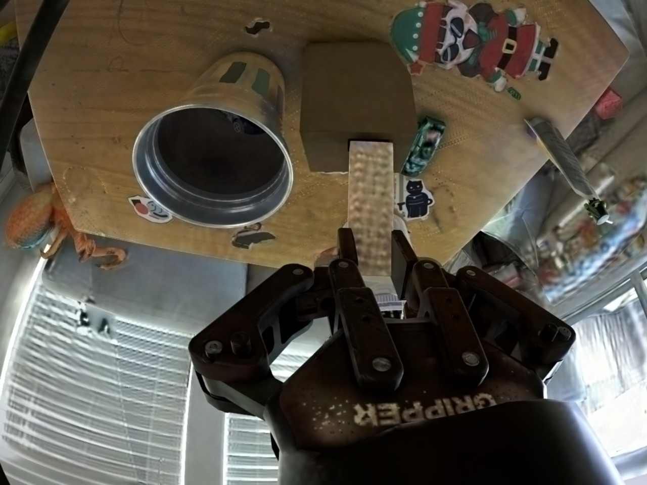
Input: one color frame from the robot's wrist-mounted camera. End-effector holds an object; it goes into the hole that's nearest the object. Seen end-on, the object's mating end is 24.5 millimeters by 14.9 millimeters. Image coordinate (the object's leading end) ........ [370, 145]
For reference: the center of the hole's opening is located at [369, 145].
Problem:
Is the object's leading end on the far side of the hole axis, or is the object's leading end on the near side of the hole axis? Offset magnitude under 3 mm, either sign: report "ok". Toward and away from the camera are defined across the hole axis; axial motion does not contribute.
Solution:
Near side

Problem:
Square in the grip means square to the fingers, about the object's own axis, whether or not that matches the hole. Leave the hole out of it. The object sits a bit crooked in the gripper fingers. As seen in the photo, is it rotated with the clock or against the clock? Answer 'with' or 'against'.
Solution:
against

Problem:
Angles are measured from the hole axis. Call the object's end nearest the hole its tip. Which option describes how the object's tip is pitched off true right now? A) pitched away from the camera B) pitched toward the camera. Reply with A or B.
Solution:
B

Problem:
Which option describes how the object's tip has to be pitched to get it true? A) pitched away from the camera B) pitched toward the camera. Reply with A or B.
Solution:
A
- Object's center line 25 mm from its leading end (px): [370, 186]
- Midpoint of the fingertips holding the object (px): [368, 244]
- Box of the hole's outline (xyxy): [347, 138, 393, 152]
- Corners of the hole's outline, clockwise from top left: [347, 138], [393, 139], [389, 152], [347, 151]
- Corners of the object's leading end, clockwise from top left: [349, 140], [393, 142], [389, 150], [349, 149]
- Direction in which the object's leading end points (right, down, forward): [0.03, -1.00, 0.05]
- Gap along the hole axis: 3.5 mm
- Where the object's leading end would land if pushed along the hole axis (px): [370, 140]
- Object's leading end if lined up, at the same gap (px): [369, 150]
